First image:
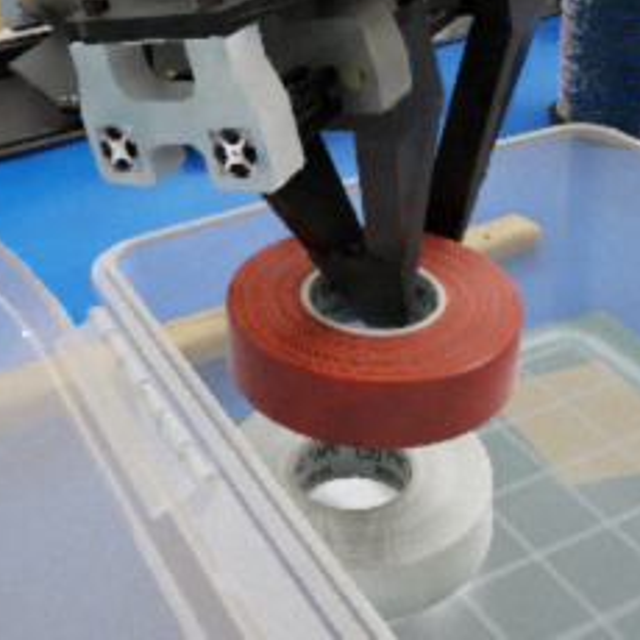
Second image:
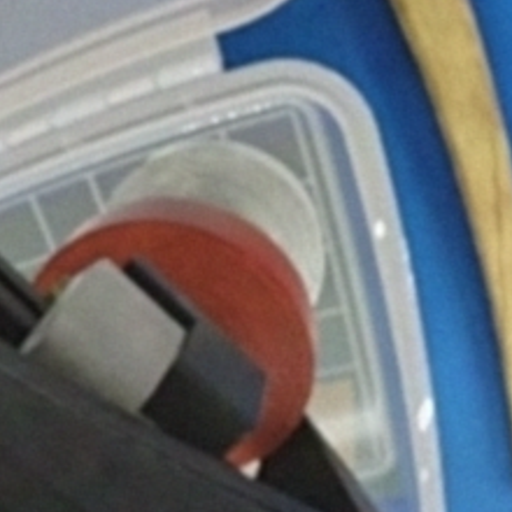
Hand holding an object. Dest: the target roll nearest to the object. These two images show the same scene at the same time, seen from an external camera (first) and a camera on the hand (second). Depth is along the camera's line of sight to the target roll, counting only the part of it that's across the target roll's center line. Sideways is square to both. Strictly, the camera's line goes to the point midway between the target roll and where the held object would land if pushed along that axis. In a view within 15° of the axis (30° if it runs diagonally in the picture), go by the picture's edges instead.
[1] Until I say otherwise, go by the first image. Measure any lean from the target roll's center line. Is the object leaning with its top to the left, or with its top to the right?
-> Top to the right
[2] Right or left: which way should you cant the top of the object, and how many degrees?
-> Left, 3 degrees
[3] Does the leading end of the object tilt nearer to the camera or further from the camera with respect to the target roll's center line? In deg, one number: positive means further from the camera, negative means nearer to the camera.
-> +1
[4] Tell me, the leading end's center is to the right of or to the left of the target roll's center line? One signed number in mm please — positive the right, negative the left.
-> +6
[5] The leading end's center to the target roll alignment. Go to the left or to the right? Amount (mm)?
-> left, 6 mm
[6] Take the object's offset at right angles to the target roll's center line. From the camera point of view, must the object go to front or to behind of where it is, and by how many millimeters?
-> To behind, 2 mm
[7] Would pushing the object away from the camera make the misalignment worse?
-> No
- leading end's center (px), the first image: [371, 356]
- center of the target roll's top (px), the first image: [352, 466]
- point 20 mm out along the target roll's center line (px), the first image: [350, 403]
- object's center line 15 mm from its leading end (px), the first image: [373, 304]
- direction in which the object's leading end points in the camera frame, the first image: [0.01, 0.93, 0.37]
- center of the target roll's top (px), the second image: [205, 263]
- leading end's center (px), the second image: [175, 329]
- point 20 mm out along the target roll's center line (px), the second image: [195, 288]
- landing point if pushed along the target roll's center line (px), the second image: [196, 278]
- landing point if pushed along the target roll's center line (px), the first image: [374, 471]
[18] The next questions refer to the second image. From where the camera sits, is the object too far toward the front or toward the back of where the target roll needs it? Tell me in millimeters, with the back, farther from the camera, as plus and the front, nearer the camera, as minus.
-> +6 mm
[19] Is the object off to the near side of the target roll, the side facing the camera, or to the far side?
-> far
